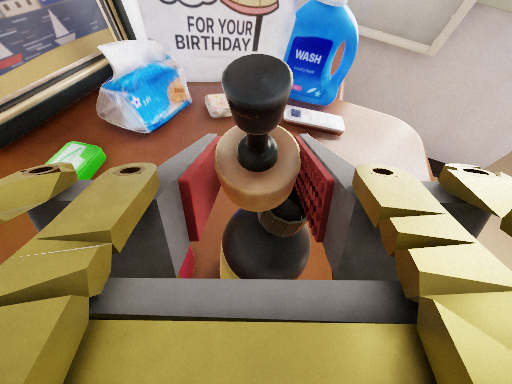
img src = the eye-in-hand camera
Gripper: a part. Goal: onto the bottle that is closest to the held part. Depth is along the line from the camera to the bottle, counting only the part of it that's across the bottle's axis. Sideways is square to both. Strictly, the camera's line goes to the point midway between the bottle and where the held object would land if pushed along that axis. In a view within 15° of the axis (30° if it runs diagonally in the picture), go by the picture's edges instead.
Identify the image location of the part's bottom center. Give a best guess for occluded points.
[257, 178]

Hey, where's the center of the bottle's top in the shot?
[288, 199]

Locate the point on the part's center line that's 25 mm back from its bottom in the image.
[257, 149]

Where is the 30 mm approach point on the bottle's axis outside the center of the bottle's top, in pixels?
[306, 165]

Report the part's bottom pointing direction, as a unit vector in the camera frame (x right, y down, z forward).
[0.01, 0.40, 0.92]

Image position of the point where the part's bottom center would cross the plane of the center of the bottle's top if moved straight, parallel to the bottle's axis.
[253, 194]

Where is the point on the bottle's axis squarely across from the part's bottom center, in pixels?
[296, 184]

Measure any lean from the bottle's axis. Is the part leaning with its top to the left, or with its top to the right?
Top to the left

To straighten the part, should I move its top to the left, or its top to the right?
Top to the right

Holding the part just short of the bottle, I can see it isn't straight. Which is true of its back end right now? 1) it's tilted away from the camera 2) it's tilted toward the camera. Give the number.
2

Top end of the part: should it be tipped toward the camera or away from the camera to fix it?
away

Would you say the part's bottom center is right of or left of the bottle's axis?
Left

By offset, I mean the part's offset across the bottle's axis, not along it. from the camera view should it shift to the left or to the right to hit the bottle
to the right
